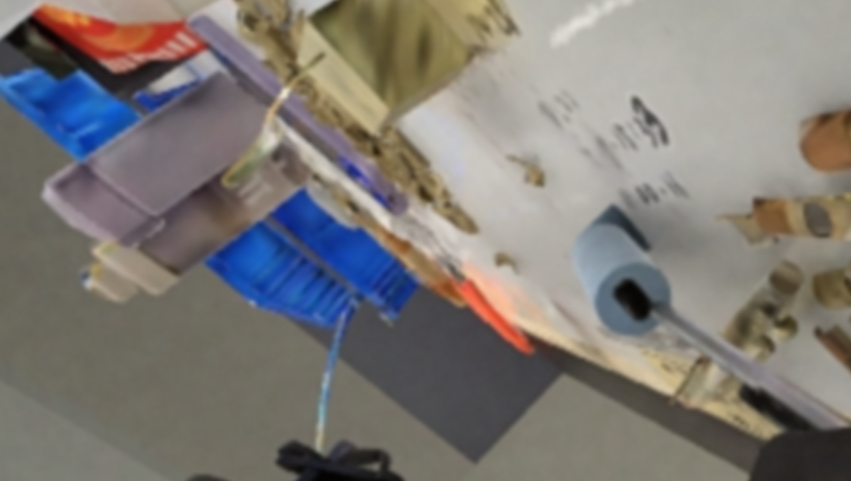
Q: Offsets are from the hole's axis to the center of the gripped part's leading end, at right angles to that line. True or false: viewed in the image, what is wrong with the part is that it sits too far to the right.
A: True

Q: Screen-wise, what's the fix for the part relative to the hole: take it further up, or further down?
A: Take it further up on the screen.

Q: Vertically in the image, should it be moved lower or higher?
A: Higher

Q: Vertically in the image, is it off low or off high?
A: Low

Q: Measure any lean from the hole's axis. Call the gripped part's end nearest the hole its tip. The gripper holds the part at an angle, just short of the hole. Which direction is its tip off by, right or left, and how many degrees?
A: Left, 8 degrees

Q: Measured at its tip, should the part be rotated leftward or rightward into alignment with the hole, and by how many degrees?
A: Rightward, 8°

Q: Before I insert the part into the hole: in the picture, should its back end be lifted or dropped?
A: Dropped
